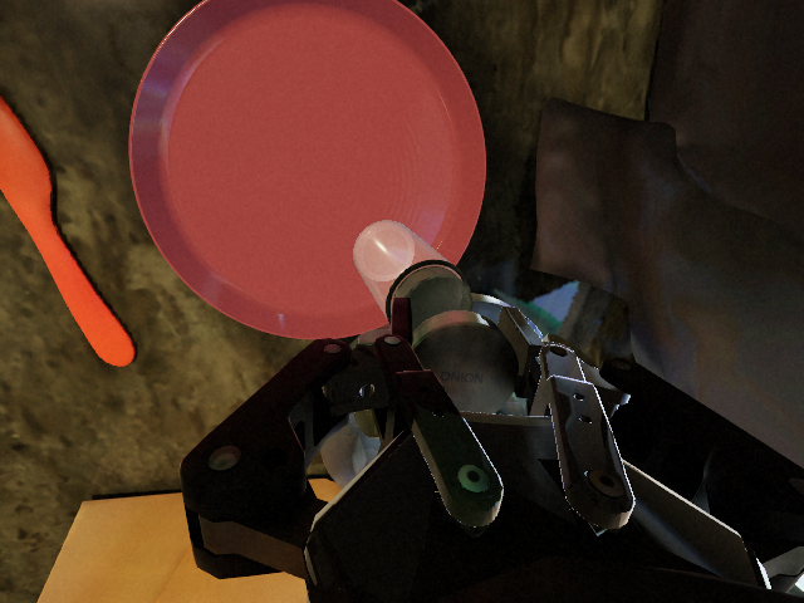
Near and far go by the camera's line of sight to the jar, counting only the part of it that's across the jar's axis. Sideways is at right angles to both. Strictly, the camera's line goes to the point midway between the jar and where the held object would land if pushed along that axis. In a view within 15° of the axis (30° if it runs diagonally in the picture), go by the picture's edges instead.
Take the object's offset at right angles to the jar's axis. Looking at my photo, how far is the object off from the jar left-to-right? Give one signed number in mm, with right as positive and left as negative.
-7.2 mm

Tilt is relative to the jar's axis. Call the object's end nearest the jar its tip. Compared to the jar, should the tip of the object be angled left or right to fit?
Left.

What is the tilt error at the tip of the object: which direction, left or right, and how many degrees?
Right, 8.4°

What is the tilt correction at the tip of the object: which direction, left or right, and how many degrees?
Left, 8.4°

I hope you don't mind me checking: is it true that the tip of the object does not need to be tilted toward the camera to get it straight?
No

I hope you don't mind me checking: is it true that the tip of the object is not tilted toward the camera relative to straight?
Yes

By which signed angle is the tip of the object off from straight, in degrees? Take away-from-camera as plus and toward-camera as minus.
+16.3°

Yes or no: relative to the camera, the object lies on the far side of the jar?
Yes

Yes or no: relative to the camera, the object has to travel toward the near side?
Yes

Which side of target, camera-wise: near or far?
Far.
